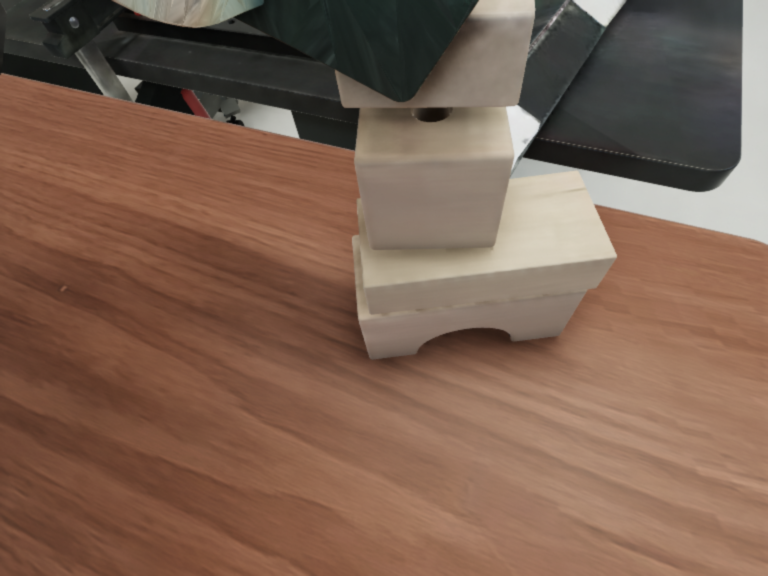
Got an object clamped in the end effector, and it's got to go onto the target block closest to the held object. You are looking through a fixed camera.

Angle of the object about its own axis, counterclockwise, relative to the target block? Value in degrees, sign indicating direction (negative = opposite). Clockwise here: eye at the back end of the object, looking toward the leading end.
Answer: -4

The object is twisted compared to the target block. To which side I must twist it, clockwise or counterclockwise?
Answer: Counterclockwise

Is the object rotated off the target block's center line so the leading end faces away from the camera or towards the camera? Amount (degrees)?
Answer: 0°

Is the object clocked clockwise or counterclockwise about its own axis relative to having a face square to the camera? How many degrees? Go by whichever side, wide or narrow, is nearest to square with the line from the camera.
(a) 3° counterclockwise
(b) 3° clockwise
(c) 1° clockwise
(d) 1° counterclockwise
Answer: b
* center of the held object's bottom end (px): [432, 56]
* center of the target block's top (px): [431, 108]
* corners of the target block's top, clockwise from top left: [361, 70], [500, 62], [517, 155], [352, 162]
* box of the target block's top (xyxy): [352, 62, 517, 162]
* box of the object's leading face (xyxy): [341, 10, 519, 110]
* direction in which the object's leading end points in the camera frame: [0.09, 0.51, 0.85]
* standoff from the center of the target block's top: 11 mm
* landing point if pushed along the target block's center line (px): [432, 110]
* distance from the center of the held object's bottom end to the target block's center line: 1 mm
